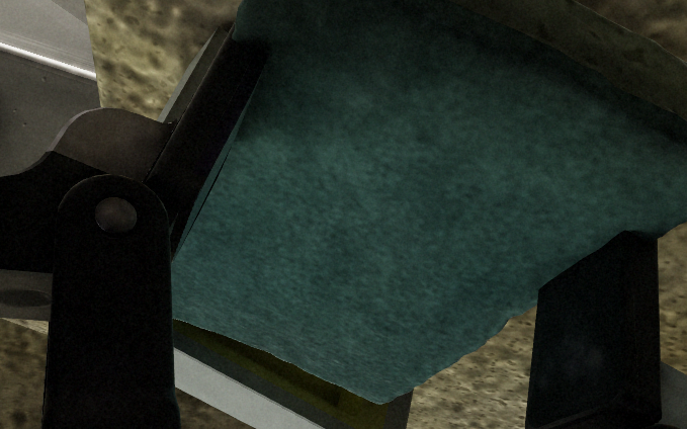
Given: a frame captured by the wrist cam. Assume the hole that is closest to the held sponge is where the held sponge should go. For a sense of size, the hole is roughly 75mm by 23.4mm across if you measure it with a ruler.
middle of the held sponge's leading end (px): (272, 326)
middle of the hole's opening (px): (265, 323)
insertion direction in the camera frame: [-0.53, 0.40, 0.75]
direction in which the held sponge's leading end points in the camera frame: [-0.33, 0.52, 0.78]
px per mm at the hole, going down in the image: 3.6
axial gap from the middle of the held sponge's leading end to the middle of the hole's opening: 8.3 mm
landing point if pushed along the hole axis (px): (257, 334)
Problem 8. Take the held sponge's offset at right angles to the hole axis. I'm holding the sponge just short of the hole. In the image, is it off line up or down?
down
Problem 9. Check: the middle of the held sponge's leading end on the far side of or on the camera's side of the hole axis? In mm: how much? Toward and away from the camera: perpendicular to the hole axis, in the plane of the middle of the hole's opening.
camera's side, 4.0 mm
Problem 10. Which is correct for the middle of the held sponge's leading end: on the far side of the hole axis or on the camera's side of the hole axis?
camera's side
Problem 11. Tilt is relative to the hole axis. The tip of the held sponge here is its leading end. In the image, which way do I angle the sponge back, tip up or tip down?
Tip up
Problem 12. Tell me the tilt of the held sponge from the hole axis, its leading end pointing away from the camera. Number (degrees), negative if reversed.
8
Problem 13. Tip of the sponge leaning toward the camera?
No
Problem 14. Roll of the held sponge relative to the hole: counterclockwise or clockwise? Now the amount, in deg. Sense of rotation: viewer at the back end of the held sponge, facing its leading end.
counterclockwise, 1°
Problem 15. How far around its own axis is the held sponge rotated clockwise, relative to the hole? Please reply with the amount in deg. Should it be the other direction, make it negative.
-1
